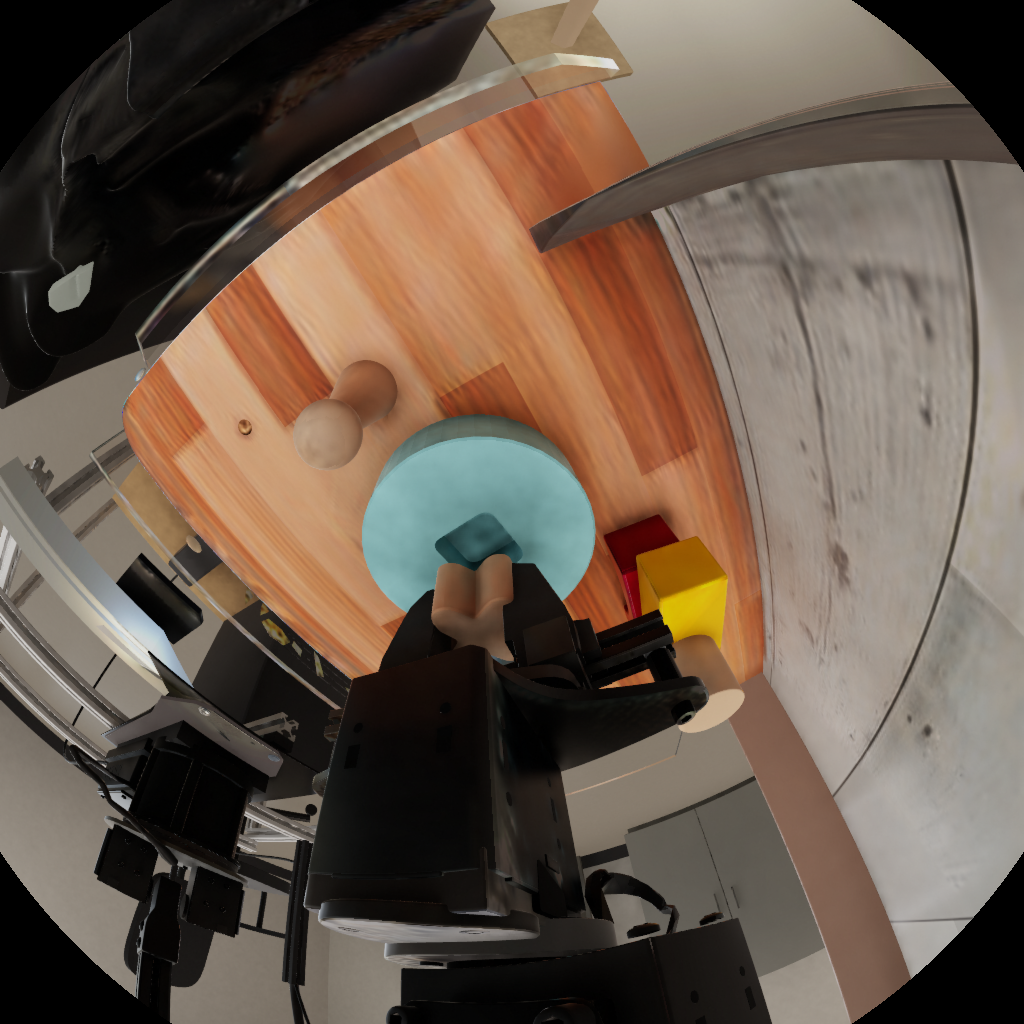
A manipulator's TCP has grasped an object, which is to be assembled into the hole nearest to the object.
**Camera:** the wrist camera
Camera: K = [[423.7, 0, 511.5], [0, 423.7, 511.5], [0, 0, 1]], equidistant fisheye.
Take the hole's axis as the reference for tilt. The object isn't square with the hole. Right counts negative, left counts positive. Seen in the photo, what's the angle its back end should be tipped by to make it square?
-2°

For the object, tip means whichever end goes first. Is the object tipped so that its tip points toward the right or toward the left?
Its tip points toward the right.

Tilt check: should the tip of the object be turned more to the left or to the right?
left

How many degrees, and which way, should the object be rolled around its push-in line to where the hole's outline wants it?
23° counterclockwise.

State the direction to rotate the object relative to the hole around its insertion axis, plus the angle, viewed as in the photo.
counterclockwise, 23°

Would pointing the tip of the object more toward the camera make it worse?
No

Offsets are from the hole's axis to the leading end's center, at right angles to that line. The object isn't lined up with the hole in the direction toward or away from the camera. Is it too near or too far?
Too far

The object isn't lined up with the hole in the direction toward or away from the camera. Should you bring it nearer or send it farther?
Nearer

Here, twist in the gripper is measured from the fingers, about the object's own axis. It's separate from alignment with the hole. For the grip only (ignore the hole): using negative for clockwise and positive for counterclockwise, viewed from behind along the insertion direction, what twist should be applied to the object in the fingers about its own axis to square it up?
10°

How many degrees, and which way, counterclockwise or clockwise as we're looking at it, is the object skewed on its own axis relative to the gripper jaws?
10 degrees clockwise
